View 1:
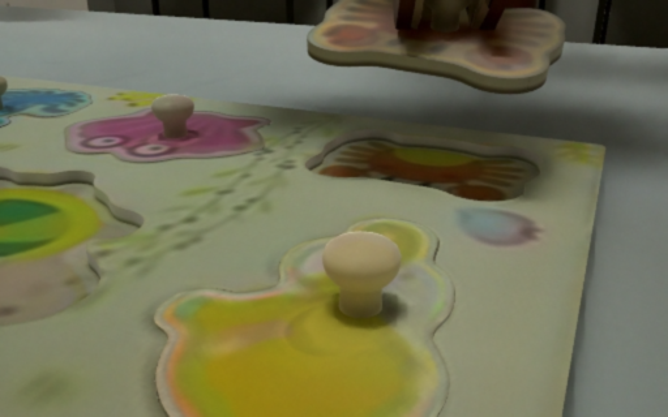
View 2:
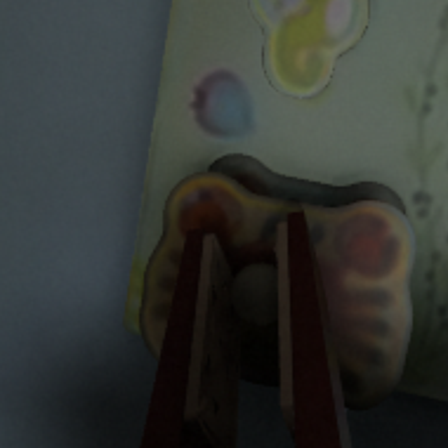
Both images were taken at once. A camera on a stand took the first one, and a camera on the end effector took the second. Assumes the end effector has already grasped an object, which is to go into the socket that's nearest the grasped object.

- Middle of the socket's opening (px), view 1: [423, 160]
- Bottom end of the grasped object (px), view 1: [435, 42]
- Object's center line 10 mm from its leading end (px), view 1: [438, 2]
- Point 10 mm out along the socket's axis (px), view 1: [425, 123]
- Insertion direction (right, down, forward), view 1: [0.00, 0.92, 0.40]
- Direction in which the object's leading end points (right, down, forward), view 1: [0.01, 0.79, 0.61]
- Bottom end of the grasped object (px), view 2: [278, 283]
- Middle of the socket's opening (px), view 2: [293, 246]
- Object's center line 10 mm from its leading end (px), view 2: [271, 287]
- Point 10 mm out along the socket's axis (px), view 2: [290, 256]
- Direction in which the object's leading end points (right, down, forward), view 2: [0.14, 0.12, 0.98]
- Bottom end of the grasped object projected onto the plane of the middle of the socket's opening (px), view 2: [290, 247]
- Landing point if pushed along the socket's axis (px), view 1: [427, 160]
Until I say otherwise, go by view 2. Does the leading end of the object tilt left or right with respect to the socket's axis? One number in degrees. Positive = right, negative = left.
6
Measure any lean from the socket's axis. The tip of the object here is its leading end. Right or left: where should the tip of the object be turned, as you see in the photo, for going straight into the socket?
left
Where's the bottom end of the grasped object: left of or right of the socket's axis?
Left
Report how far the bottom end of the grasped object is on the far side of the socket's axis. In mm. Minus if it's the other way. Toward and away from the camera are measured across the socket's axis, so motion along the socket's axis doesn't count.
0.5
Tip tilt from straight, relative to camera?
13° away from the camera.
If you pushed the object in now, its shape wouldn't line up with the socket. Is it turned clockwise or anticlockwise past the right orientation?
It's turned anticlockwise past it.
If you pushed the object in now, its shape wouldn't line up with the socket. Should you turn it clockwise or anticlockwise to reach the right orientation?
Turn it clockwise.
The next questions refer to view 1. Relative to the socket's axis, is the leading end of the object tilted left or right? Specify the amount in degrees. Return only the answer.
1° left
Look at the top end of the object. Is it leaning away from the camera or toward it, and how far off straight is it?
Toward the camera, 14 degrees
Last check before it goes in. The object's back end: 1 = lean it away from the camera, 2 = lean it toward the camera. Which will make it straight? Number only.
1
